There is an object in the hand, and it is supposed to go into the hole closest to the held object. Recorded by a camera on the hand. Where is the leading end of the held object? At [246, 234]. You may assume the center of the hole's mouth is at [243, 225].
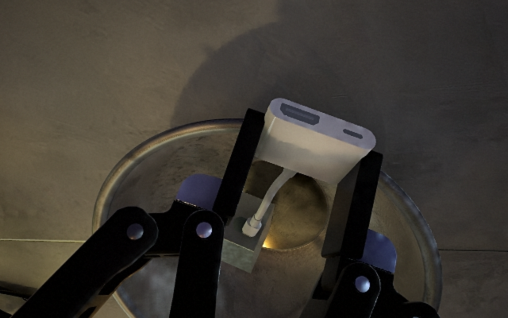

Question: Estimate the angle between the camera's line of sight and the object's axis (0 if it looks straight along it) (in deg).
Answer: 22°

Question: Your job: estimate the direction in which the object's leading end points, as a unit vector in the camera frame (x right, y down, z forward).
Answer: [-0.23, 0.49, 0.84]

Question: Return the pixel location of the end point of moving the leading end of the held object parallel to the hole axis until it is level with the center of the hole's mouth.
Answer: [246, 235]

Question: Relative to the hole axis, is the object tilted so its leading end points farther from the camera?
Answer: Yes

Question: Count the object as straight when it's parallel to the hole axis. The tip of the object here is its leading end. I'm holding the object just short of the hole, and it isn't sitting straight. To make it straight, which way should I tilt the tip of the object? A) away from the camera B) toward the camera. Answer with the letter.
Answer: B

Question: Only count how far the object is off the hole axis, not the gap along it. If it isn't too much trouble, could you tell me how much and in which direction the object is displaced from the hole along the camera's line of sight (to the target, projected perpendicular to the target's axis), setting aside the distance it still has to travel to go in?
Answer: 6.5 mm toward the camera

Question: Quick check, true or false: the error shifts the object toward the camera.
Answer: True

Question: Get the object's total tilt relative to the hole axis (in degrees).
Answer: 11°
